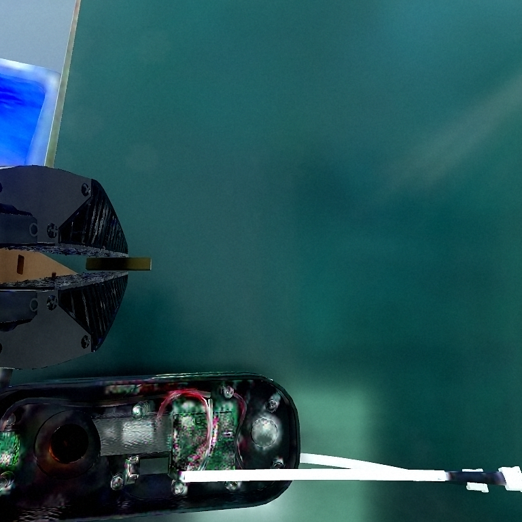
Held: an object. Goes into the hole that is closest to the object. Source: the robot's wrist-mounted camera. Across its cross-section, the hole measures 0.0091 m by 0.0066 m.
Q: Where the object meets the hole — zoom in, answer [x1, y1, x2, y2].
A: [0, 140, 220, 360]
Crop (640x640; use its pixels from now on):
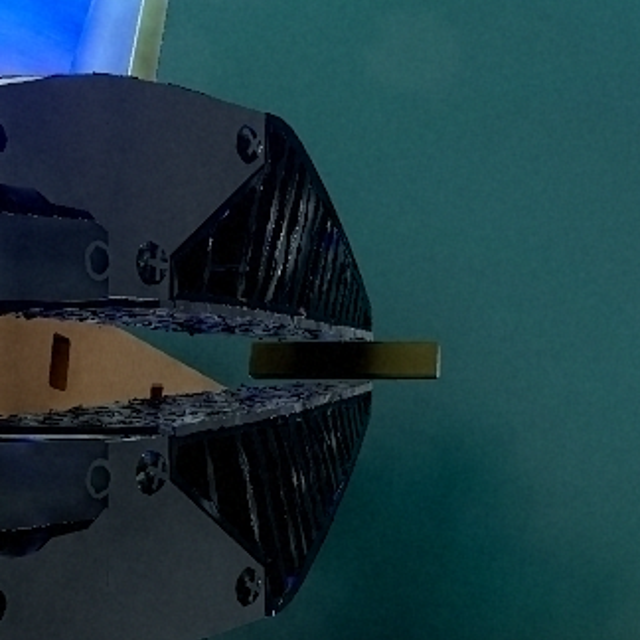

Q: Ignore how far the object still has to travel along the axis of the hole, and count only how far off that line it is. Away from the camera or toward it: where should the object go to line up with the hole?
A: Away from it

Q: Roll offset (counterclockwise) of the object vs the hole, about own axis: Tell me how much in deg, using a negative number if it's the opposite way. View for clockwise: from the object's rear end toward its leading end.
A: 0

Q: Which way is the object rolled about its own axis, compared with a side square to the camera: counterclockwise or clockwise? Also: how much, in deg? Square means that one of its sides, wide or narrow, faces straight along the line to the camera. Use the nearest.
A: 11° clockwise

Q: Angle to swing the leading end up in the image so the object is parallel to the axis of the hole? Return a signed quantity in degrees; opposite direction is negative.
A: 0

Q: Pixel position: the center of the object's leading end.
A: (252, 360)

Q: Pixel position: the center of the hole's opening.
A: (59, 362)

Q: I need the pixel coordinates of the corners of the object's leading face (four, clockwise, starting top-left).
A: (250, 340), (256, 344), (253, 380), (248, 376)

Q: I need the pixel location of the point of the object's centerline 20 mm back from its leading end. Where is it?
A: (377, 360)

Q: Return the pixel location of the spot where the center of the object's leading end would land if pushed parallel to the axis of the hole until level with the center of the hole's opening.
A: (50, 359)

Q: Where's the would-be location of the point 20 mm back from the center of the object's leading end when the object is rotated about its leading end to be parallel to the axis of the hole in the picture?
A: (377, 360)
